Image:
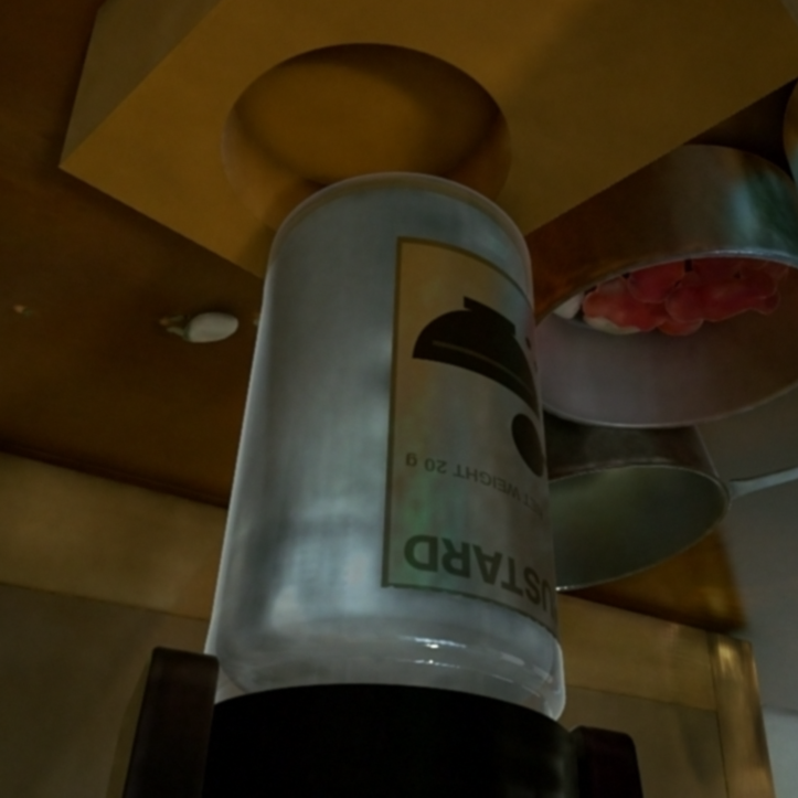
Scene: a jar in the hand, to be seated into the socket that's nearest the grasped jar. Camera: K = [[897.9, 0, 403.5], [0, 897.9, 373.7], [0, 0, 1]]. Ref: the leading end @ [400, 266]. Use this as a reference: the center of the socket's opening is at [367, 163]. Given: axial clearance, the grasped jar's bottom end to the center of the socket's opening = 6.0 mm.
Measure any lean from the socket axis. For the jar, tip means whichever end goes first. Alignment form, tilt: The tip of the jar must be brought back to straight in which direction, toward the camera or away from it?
The tip must be brought back 6° toward the camera.
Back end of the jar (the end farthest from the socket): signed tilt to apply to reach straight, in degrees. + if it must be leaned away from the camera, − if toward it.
6°
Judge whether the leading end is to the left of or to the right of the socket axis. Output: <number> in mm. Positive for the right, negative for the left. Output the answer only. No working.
5
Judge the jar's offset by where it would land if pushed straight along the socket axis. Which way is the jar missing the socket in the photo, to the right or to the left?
It's missing it to the right.
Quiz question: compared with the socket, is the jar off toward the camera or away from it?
Away from it
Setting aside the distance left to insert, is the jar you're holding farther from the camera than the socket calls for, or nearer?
Farther
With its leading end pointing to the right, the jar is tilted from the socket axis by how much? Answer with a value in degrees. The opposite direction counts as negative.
3
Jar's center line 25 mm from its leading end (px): [395, 385]
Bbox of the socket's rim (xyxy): [222, 43, 511, 255]
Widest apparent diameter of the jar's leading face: 256 px
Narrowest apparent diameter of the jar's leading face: 179 px
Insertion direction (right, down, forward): [-0.02, -0.85, 0.52]
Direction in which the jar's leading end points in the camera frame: [0.03, -0.80, 0.60]
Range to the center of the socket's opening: 14.3 cm
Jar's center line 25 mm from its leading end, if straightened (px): [402, 394]
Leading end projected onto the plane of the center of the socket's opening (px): [399, 239]
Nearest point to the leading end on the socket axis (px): [367, 192]
